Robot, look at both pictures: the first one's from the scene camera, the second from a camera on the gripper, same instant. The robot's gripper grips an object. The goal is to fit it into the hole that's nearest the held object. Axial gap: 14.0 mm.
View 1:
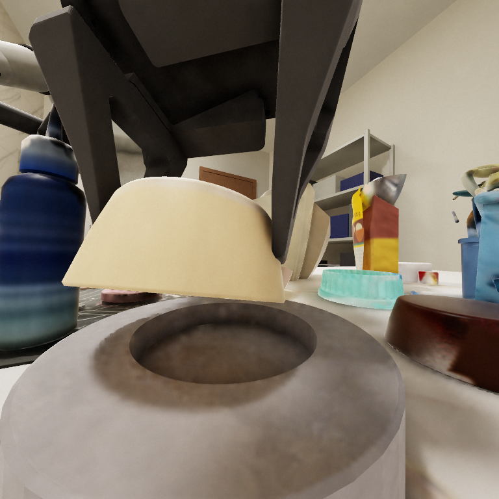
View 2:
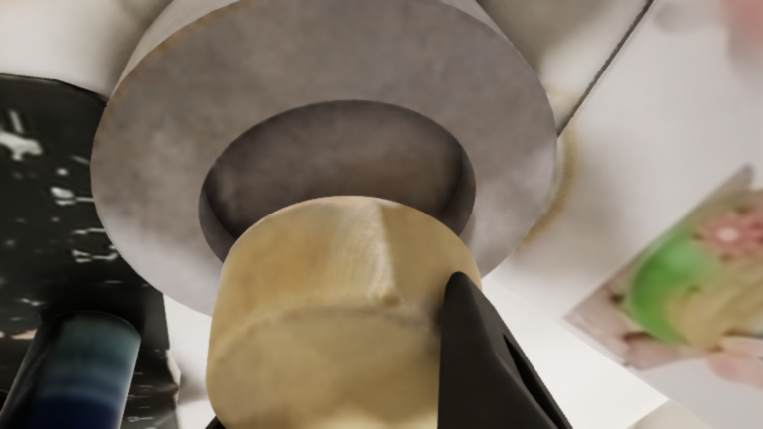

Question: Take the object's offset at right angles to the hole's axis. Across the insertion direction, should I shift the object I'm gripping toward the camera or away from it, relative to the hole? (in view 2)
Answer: I should shift it toward the camera.

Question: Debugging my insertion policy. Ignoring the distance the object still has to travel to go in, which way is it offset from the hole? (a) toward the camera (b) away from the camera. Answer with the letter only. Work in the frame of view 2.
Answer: b

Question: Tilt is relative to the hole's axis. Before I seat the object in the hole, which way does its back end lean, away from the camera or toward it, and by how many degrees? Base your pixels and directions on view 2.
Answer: Toward the camera, by 12 degrees.

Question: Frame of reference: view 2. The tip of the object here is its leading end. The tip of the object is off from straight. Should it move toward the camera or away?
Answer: toward
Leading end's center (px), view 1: [189, 295]
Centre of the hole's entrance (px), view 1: [228, 324]
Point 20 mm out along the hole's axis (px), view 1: [229, 275]
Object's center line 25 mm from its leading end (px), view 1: [200, 228]
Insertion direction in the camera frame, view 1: [-0.02, 1.00, -0.02]
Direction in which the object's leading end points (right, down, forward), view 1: [-0.08, 0.96, -0.27]
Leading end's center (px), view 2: [351, 302]
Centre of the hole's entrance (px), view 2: [343, 218]
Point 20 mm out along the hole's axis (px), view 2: [352, 283]
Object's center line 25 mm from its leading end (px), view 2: [346, 389]
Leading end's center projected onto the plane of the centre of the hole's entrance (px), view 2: [345, 260]
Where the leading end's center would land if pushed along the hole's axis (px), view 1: [188, 336]
